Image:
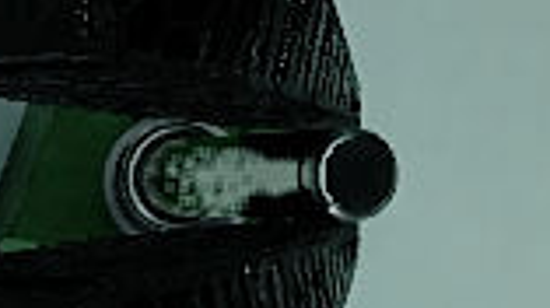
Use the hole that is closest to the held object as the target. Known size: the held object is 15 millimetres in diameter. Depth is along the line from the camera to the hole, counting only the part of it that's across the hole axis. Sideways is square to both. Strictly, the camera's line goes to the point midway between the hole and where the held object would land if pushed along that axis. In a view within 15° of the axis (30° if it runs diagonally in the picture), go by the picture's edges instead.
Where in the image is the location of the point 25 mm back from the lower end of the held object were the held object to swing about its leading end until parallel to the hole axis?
(238, 140)
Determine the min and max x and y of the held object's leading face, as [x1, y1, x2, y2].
[119, 123, 228, 230]
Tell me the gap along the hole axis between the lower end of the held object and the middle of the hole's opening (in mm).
7.8 mm
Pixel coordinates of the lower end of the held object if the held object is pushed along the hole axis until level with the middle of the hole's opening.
(157, 187)
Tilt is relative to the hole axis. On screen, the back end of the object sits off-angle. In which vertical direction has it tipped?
Down
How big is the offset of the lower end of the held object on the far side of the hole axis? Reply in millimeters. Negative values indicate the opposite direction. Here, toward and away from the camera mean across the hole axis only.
-3.0
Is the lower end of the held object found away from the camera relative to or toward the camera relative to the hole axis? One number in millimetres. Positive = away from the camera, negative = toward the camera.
-3.0
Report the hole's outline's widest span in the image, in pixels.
131 px
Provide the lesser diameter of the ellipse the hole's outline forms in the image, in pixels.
123 px
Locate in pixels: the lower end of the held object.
(175, 177)
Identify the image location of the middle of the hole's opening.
(180, 184)
